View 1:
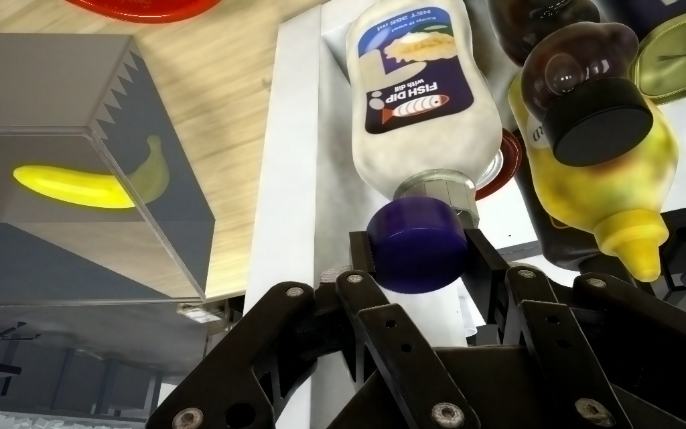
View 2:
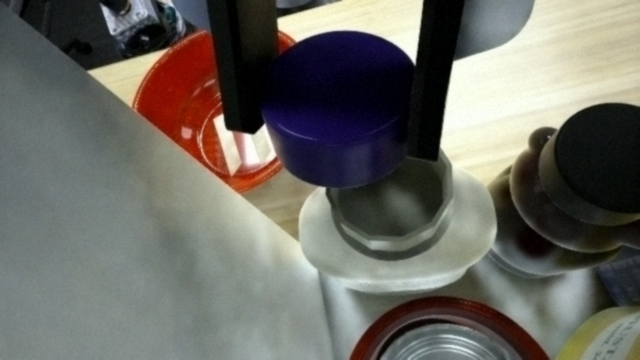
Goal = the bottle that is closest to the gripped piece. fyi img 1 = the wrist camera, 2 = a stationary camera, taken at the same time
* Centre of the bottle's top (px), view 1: [438, 228]
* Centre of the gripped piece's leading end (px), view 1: [411, 232]
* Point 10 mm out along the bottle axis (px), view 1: [442, 248]
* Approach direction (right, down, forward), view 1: [-0.02, -0.84, 0.55]
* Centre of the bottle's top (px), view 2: [387, 179]
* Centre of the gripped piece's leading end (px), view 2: [342, 127]
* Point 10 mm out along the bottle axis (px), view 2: [385, 166]
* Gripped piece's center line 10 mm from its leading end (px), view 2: [339, 102]
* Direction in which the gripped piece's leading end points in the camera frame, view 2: [0.13, 0.55, 0.83]
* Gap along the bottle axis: 8 mm
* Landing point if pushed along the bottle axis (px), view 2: [345, 138]
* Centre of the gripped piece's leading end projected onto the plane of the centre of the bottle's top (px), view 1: [409, 217]
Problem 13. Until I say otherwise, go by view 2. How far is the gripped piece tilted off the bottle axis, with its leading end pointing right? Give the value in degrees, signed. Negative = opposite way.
-6
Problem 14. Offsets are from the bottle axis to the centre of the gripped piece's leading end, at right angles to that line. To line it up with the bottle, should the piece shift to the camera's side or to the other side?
the camera's side
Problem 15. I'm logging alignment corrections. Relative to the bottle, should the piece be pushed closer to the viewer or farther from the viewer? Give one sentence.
It should be pushed closer to the viewer.
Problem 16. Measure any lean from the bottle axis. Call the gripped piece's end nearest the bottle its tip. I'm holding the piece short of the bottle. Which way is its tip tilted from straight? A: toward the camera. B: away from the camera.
A
